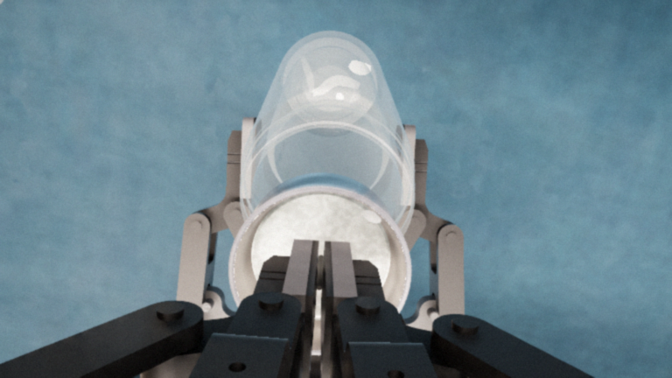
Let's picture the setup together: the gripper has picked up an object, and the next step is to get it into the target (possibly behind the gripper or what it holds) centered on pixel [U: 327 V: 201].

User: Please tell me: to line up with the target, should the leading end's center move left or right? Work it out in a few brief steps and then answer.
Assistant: Leading end at [321, 245], target at [327, 201]
Gap along the axis ≈ 25.2 mm
Pushed straight in, it lands at [323, 210]
Its miss has a component of 4.0 px left
Scale that way ≈ 2.85 px/mm
Offset = 4.0 / 2.85 = 1.4 mm
So: Right
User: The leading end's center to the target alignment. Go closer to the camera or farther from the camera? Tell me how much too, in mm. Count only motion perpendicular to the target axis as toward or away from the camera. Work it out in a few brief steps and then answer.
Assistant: Leading end at [321, 245], target at [327, 201]
Gap along the axis ≈ 25.2 mm
Pushed straight in, it lands at [323, 210]
Its miss has a component of 9.5 px farther from the camera
Scale that way ≈ 2.57 px/mm
Offset = 9.5 / 2.57 = 3.7 mm
So: Closer, 3.7 mm
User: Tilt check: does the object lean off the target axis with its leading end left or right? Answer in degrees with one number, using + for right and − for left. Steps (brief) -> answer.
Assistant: Leading end at [321, 245]
30 mm back along its center line: [319, 287]
If it were straight, that would be at [319, 301]
The difference has a component of 0.6 px left
At about 3.78 px/mm, that's 0.6 / 3.78 = 0.2 mm
Its back end leans asin(0.2 / 30) = 0° that way
So: 0
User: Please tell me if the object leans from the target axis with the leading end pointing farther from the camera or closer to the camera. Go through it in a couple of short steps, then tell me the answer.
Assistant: Leading end at [321, 245]
30 mm back along its center line: [319, 287]
If it were straight, that would be at [319, 301]
The difference has a component of 13.2 px closer to the camera
At about 3.19 px/mm, that's 13.2 / 3.19 = 4.1 mm
Its back end leans asin(4.1 / 30) = 8° that way, so its leading end points farther from the camera
So: Farther
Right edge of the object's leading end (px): [397, 248]
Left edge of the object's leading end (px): [245, 243]
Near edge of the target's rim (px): [329, 127]
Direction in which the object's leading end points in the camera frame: [0.00, -0.27, 0.96]
